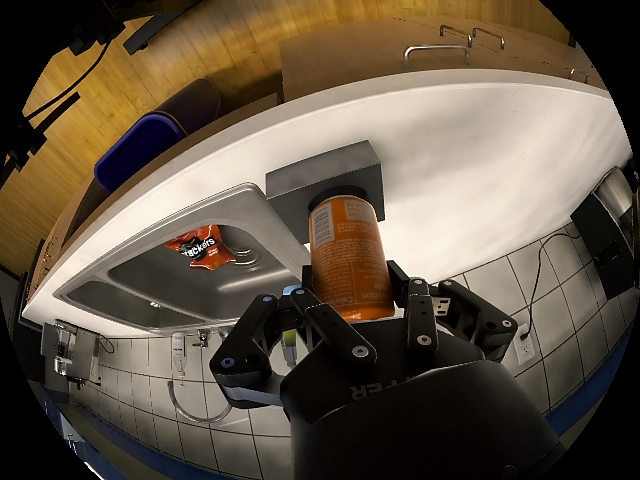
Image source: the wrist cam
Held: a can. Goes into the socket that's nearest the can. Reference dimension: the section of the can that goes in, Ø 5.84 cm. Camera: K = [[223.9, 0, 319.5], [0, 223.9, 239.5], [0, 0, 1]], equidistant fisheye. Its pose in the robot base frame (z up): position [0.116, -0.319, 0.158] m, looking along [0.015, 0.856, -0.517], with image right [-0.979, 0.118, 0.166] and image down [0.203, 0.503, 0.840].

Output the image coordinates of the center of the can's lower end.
(341, 212)
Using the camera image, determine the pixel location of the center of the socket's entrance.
(339, 208)
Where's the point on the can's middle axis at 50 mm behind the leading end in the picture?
(348, 263)
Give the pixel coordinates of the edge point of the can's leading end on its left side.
(314, 217)
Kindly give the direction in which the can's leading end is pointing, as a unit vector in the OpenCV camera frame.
[-0.06, -0.86, 0.51]
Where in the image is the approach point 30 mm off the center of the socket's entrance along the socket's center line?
(347, 235)
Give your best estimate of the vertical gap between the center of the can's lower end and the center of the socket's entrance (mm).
5.4 mm
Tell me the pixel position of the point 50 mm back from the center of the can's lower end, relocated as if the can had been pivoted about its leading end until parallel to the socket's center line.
(355, 262)
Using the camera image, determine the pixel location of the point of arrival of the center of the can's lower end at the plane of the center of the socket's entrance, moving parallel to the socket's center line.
(340, 208)
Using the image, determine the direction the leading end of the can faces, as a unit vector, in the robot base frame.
[-0.11, -0.01, -0.99]
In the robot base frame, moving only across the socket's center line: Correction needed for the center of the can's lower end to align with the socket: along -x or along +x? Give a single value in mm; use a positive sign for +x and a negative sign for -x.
+0.6
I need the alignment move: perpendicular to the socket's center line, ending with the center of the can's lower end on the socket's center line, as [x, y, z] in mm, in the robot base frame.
[0.6, 0.3, 0.0]
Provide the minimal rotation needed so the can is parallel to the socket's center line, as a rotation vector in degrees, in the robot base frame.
[0, -6, 0]
